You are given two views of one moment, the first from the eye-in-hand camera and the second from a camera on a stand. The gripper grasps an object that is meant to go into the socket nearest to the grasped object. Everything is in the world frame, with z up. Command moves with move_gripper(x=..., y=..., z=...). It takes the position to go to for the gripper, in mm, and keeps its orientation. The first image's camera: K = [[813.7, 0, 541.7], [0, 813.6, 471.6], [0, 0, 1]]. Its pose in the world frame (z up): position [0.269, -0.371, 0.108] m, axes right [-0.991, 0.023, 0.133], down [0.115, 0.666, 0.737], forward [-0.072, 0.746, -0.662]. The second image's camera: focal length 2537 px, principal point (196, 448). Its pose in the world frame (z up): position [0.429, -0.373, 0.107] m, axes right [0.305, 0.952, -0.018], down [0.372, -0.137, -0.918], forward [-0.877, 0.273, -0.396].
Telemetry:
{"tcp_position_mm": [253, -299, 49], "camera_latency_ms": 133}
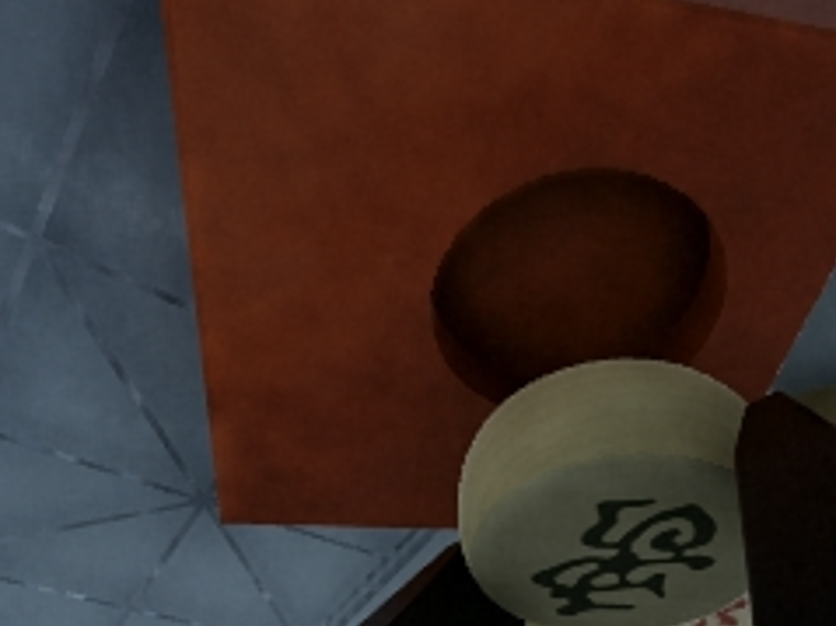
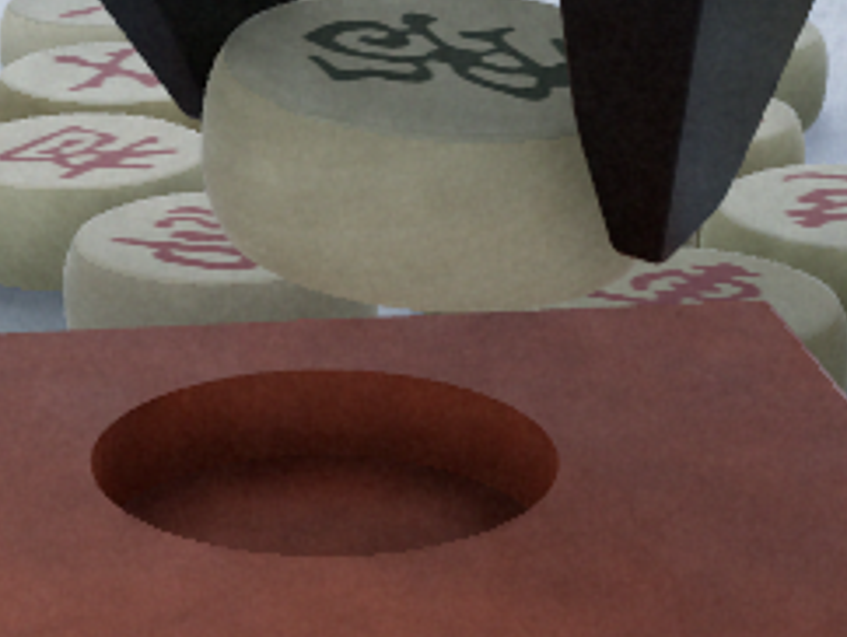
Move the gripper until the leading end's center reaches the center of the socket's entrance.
move_gripper(x=254, y=-308, z=31)
